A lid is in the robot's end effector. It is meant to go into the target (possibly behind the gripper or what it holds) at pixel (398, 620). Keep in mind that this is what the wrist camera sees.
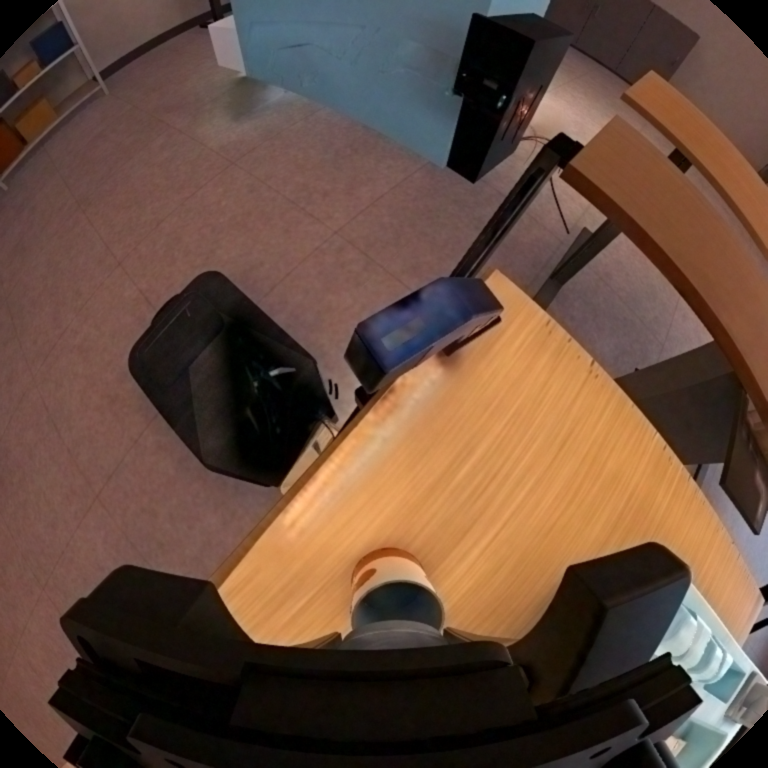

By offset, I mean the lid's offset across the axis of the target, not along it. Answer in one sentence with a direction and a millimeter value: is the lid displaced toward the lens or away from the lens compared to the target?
It is displaced 1 mm toward the lens.
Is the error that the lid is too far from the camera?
No
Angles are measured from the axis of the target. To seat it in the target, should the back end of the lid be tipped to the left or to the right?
right
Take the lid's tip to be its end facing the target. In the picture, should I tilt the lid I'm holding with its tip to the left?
Yes
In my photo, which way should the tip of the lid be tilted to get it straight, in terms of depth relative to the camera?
Away from the camera
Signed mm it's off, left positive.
5 mm
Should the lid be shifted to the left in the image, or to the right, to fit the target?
It should be shifted to the right.
